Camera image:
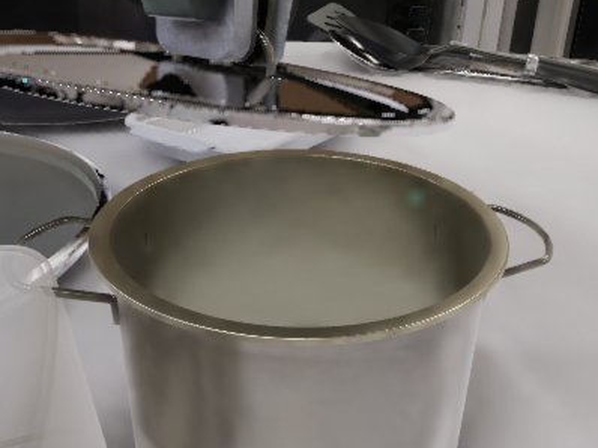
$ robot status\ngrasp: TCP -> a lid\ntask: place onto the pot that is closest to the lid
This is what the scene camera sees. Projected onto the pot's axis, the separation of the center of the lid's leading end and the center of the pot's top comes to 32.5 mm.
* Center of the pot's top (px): (308, 215)
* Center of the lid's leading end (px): (219, 84)
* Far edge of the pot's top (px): (298, 148)
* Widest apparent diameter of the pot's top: 421 px
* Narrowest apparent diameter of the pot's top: 191 px
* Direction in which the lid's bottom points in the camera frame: [-0.17, 0.95, 0.28]
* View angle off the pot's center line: 64 deg
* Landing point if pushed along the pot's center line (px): (225, 221)

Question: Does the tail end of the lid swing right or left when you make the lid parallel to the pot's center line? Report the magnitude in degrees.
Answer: 7 deg left

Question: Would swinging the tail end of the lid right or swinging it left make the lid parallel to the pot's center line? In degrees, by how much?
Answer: 7 deg left

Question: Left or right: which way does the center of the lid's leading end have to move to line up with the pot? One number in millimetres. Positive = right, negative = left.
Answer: +20

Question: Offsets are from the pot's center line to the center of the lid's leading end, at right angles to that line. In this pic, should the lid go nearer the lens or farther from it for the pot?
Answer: Farther

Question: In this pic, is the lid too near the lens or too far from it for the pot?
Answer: Too near

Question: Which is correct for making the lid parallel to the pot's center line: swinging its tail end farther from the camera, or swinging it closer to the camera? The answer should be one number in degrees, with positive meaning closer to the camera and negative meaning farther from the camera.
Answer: +7

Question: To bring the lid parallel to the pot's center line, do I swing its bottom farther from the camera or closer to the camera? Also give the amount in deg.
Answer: 7 deg farther
